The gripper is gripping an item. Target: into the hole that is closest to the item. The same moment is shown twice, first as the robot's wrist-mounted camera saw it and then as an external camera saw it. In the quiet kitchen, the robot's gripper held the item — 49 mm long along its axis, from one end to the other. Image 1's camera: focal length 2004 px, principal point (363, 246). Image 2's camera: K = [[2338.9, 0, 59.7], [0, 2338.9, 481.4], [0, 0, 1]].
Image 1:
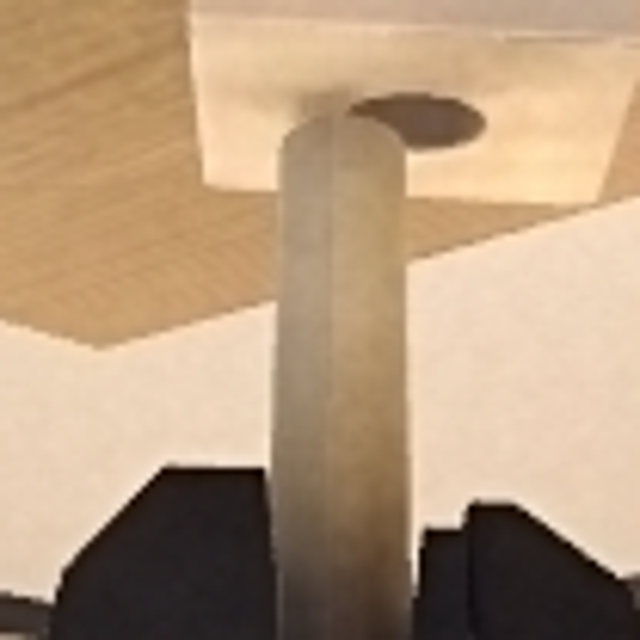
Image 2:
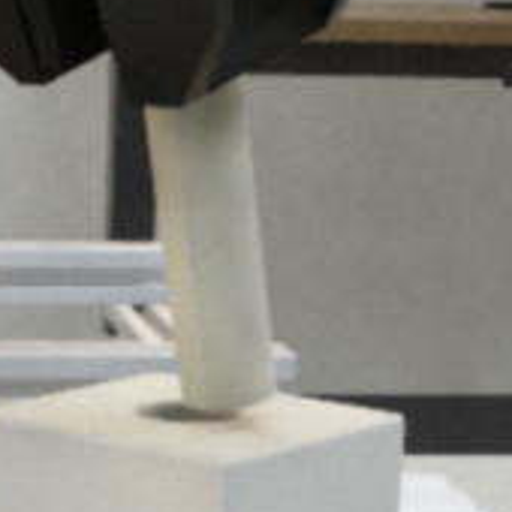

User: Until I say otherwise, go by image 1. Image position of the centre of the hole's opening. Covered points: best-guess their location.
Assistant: (414, 125)
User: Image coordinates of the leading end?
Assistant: (342, 151)
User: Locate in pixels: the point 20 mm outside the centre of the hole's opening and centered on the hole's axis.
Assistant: (405, 402)
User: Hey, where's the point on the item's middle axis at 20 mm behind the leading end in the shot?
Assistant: (340, 409)
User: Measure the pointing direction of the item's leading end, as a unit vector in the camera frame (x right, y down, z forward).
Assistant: [0.00, -0.85, 0.53]
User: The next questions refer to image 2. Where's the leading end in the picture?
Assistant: (228, 394)
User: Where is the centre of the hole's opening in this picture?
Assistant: (187, 411)
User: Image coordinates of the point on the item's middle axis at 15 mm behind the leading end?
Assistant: (210, 238)
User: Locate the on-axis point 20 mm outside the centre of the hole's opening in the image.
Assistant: (195, 197)
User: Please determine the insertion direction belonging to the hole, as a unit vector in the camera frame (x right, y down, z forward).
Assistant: [-0.02, 0.97, 0.23]
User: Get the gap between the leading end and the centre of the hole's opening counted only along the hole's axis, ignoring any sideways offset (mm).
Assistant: 2
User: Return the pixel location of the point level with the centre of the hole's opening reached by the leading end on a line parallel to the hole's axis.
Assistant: (227, 419)
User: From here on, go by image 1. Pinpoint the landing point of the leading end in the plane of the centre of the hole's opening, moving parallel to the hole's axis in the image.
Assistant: (343, 119)
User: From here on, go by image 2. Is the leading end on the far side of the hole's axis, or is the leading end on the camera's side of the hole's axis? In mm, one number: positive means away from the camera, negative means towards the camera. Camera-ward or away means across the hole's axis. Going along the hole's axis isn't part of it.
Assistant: -3
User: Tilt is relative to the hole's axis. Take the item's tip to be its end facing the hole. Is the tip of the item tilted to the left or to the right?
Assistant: The tip is tilted to the right.
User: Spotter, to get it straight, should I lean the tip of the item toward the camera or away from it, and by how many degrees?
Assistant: Toward the camera, 9°
